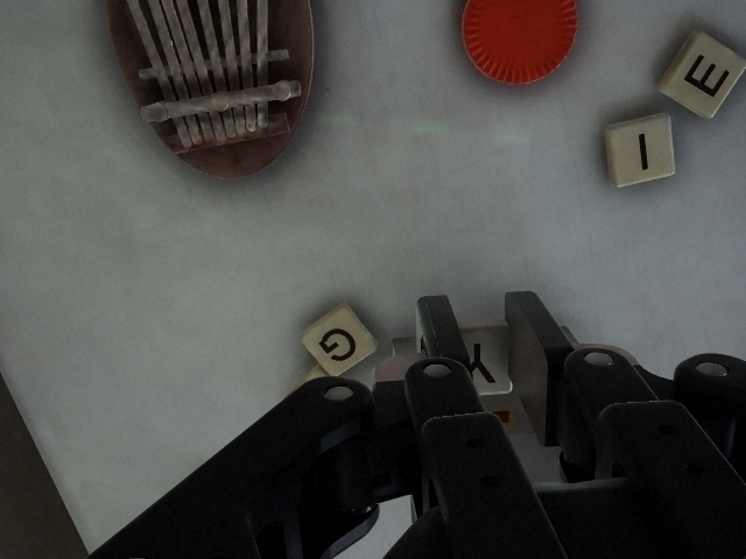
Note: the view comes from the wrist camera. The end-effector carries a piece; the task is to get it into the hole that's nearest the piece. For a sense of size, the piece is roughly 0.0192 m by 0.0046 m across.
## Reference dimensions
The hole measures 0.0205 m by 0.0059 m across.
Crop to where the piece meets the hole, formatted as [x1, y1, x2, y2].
[370, 280, 570, 480]
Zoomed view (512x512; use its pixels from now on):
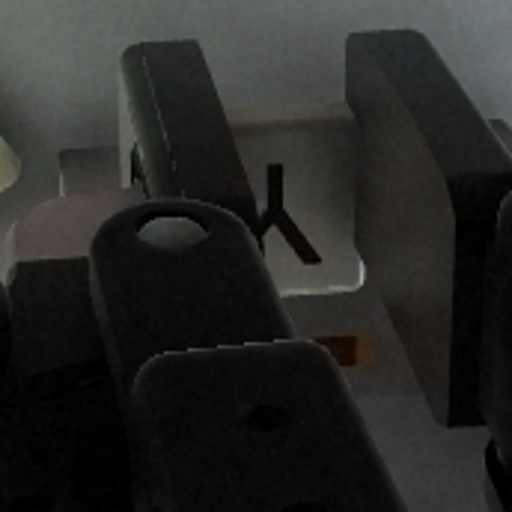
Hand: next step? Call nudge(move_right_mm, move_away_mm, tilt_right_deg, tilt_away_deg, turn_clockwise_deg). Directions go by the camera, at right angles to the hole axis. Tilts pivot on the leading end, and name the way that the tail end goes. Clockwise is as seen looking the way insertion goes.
nudge(-0.4, 2.7, -1, 2, 1)
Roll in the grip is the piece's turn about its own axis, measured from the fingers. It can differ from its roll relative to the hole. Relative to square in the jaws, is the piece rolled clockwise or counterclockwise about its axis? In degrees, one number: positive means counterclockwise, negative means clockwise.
1
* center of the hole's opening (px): [263, 356]
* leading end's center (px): [266, 289]
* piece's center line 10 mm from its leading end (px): [267, 199]
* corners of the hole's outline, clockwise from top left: [160, 349], [356, 334], [369, 364], [167, 378]
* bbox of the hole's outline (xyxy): [160, 334, 369, 378]
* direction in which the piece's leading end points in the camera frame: [0.04, 0.93, 0.36]
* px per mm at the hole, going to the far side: 5.1
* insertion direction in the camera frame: [0.06, 0.94, 0.33]
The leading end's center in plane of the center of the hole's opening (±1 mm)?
no
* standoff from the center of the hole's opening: 9 mm
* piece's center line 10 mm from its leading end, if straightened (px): [264, 198]
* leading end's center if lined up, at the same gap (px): [262, 276]
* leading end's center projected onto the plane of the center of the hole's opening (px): [267, 370]
